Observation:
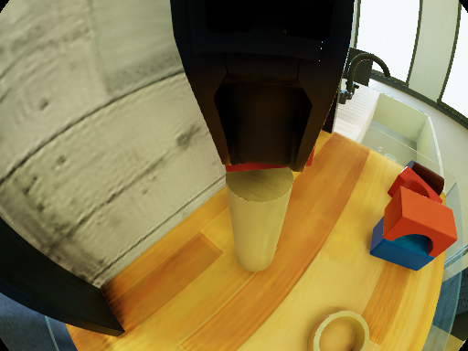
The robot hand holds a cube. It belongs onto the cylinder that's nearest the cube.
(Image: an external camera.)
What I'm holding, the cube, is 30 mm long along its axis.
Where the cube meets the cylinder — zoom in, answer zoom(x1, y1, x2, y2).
zoom(170, 90, 330, 250)
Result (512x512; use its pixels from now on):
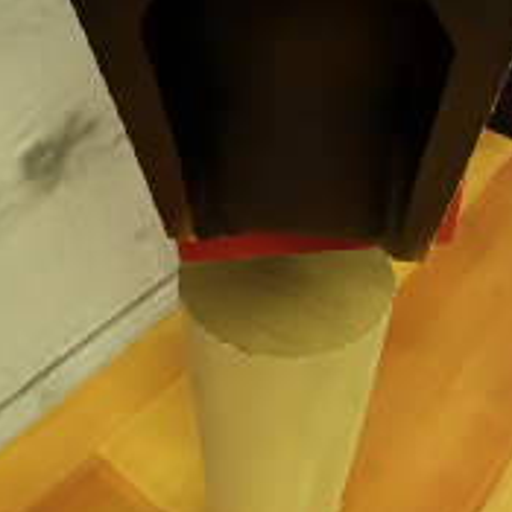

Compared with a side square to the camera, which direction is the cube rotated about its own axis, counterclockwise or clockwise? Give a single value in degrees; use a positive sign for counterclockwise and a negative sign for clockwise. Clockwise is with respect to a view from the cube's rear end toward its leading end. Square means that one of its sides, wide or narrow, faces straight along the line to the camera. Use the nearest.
7

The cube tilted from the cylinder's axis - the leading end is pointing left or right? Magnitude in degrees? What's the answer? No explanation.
2° right

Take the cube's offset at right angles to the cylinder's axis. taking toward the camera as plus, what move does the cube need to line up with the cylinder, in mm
+3.2 mm

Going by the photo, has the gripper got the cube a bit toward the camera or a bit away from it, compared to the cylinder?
A bit away from the camera, 3.2 mm.
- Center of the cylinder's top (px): (286, 271)
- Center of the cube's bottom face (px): (302, 172)
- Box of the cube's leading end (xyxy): [178, 105, 454, 265]
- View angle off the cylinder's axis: 45°
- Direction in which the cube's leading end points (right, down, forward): [0.10, 0.69, 0.71]
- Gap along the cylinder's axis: 14.0 mm
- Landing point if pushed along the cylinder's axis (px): (298, 255)
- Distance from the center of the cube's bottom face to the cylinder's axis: 3.6 mm
